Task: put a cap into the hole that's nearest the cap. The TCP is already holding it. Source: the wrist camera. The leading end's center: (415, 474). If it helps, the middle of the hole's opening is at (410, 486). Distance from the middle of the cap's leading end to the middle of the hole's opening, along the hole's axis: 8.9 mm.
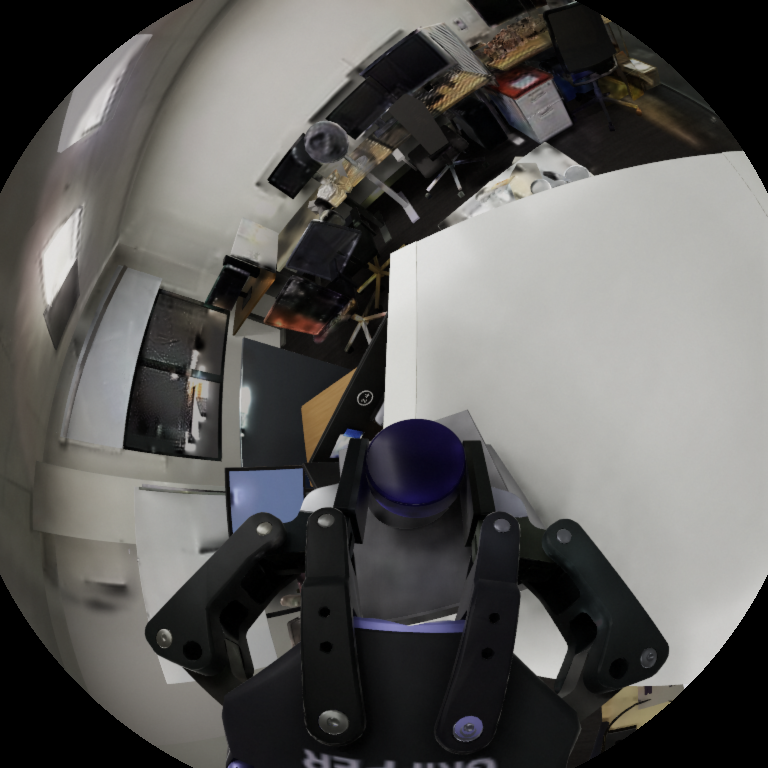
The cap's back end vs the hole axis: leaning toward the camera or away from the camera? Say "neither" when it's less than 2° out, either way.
toward
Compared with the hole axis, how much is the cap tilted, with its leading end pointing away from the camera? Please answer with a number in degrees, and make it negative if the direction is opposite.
+9
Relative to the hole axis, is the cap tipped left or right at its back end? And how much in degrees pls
right, 9°
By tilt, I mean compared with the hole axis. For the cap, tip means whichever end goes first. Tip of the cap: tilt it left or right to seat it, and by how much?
Right by 9°
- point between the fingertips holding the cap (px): (415, 455)
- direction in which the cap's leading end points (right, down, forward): [0.08, 0.69, 0.72]
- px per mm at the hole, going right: 2.2
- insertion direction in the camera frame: [0.28, 0.74, 0.62]
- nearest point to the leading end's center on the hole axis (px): (406, 476)
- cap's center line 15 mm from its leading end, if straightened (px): (408, 455)
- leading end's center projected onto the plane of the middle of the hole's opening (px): (419, 484)
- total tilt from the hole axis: 13°
